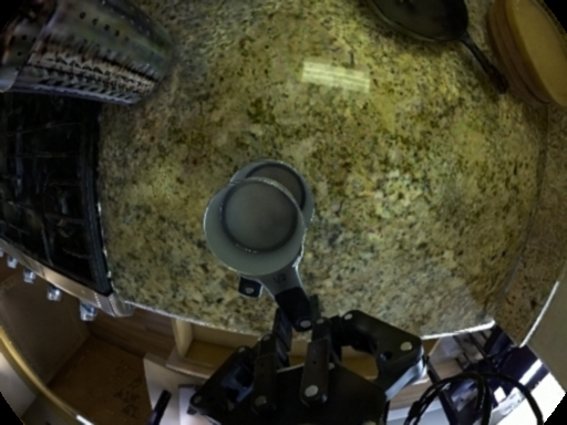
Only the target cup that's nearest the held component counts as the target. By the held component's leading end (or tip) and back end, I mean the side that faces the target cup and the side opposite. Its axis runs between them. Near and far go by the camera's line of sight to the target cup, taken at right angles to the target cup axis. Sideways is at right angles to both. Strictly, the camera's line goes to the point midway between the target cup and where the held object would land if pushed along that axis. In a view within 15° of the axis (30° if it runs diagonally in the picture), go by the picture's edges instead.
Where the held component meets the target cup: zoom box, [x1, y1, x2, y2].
[210, 110, 390, 290]
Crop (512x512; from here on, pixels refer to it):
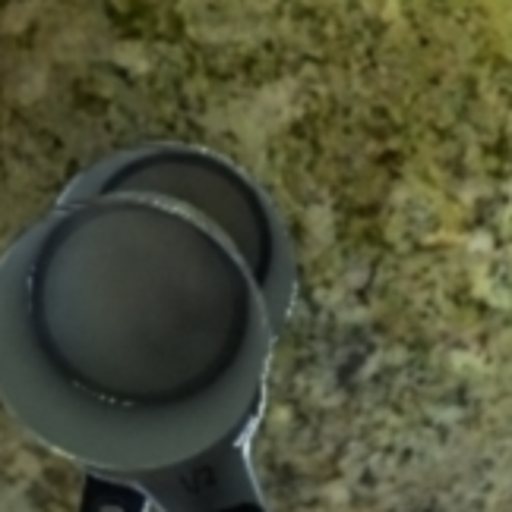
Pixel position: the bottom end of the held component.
[137, 304]
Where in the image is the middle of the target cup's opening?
[163, 274]
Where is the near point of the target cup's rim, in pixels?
[218, 157]
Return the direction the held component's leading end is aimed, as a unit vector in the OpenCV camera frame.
[0.02, -0.27, 0.96]
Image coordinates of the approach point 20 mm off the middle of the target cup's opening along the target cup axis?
[157, 290]
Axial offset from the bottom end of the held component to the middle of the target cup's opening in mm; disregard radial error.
Unclear at this size: about 11 to 33 mm. A closer look would help.
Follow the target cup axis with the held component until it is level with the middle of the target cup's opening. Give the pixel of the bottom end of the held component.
[148, 281]
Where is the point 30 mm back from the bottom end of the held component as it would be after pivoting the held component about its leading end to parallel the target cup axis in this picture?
[120, 338]
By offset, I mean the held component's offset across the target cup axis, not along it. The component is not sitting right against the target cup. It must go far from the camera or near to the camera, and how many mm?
Near to the camera, by 4 mm.
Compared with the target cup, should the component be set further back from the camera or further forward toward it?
Further forward
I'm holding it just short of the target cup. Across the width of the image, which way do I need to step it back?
To the right.
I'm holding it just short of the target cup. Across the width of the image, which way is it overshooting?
To the left.
